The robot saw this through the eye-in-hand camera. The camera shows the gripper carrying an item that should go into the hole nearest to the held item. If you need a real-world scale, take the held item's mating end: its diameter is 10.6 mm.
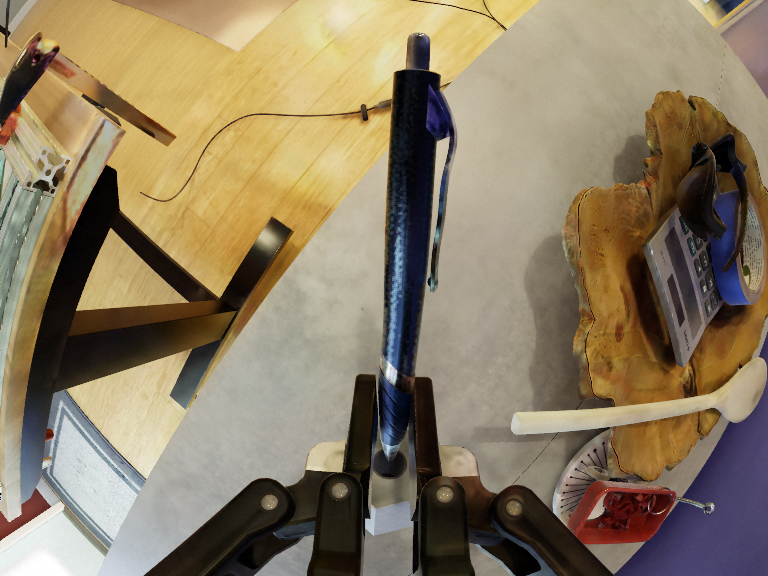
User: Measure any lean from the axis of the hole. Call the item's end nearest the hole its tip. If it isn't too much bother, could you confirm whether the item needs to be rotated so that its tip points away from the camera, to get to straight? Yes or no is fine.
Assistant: Yes

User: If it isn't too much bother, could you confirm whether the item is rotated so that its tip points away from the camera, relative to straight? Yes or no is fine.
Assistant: No

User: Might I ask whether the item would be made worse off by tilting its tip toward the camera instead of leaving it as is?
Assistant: Yes

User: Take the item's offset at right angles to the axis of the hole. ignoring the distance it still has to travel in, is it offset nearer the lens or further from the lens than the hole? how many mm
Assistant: further from the lens, 1.6 mm
